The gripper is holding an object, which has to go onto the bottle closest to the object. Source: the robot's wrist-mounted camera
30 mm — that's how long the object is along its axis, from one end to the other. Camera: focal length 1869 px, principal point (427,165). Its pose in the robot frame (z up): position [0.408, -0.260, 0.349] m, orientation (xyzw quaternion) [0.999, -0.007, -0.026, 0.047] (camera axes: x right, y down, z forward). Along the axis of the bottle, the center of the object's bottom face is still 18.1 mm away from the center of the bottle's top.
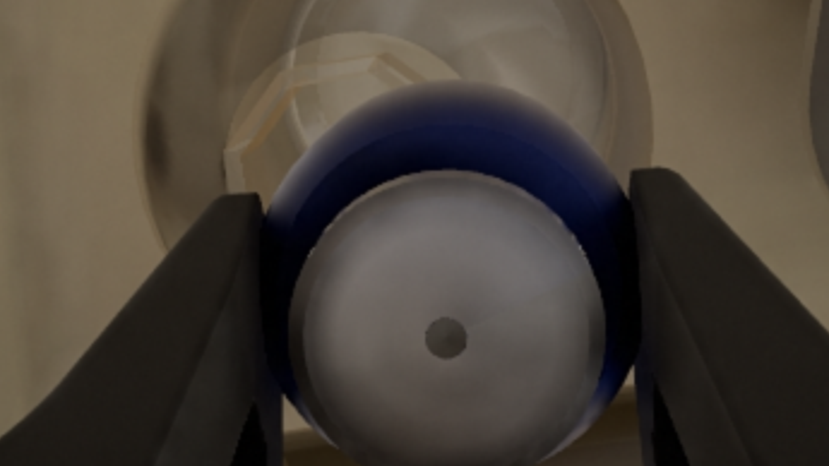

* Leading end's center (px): (451,259)
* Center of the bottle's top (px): (347,181)
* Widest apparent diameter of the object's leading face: 361 px
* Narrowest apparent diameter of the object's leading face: 354 px
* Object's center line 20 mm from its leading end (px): (448,307)
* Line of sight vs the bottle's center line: 8°
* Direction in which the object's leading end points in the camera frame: [0.02, -0.10, 0.99]
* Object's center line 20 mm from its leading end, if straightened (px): (439,305)
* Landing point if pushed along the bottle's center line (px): (460,227)
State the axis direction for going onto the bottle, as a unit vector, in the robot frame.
[0.00, 0.00, -1.00]
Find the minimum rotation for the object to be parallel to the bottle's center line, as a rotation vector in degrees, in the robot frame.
[0, -2, 0]
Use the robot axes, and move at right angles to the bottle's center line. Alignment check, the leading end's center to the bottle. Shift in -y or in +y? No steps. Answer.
+y
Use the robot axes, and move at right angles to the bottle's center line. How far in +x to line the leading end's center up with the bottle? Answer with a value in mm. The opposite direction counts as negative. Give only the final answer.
-9
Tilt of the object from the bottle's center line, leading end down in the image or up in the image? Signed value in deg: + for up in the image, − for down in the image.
0
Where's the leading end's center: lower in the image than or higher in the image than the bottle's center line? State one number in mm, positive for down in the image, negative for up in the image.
4
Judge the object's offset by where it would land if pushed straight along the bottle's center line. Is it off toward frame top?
No
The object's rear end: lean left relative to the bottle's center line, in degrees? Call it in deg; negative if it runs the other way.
-2
